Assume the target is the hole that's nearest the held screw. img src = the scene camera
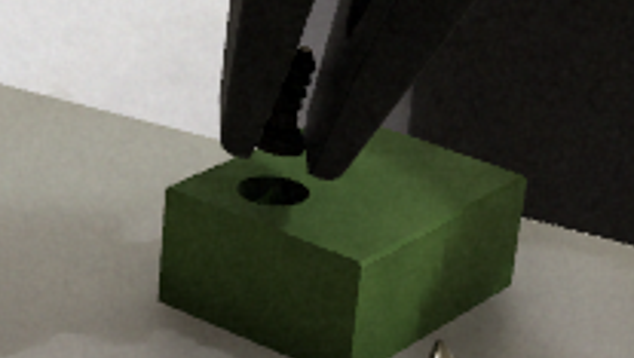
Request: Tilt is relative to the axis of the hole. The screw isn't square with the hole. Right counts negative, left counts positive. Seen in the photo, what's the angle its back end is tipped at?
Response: -13°
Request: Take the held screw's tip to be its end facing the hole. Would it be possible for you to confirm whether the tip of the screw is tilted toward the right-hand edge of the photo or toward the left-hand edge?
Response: It is tilted toward the left-hand edge.
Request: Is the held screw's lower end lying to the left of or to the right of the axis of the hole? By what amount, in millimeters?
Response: 0.6 mm left
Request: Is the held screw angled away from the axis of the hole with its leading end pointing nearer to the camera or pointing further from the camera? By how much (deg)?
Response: 4 degrees further
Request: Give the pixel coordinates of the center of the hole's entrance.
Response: x=273, y=190
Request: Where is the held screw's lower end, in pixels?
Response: x=272, y=141
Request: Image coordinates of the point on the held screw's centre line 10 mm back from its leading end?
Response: x=300, y=64
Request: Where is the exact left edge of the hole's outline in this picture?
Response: x=236, y=187
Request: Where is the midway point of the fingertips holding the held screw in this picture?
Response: x=276, y=145
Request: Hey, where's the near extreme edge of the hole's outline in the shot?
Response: x=271, y=205
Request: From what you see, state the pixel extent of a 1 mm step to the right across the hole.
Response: 8.8
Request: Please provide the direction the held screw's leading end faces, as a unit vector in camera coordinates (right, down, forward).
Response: [-0.30, 0.83, 0.48]
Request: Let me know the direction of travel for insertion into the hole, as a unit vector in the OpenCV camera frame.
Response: [-0.07, 0.90, 0.43]
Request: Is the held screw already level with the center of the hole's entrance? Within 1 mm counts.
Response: No
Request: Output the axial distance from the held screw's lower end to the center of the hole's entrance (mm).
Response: 6.0
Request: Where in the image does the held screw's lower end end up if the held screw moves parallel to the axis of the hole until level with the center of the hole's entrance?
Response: x=268, y=189
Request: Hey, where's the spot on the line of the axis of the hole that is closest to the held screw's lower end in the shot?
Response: x=277, y=142
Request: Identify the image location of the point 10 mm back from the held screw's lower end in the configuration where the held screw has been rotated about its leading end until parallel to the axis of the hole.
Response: x=280, y=58
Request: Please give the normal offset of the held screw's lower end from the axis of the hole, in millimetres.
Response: 0.6
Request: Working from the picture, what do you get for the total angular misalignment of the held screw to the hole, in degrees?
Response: 14
